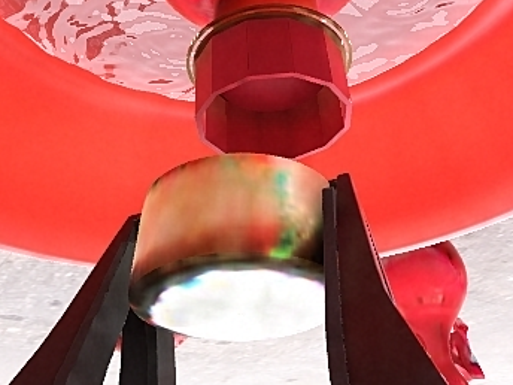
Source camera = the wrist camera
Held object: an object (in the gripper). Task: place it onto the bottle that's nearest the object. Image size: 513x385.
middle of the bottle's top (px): (274, 122)
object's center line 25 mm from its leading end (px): (240, 316)
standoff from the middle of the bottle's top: 18 mm
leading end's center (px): (241, 205)
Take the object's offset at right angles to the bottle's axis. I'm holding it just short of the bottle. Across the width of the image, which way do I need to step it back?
To the right.
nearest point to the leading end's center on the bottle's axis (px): (279, 190)
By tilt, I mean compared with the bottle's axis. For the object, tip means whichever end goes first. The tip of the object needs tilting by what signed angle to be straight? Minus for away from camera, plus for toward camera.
+3°
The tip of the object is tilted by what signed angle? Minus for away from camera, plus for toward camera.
-3°
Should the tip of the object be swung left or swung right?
It should be swung left.
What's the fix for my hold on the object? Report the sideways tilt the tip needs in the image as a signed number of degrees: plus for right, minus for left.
-2°
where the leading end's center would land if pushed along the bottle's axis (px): (238, 139)
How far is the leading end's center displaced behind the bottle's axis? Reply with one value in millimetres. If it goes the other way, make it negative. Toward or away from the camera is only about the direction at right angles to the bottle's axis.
+6
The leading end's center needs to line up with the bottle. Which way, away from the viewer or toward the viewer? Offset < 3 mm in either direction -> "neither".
toward
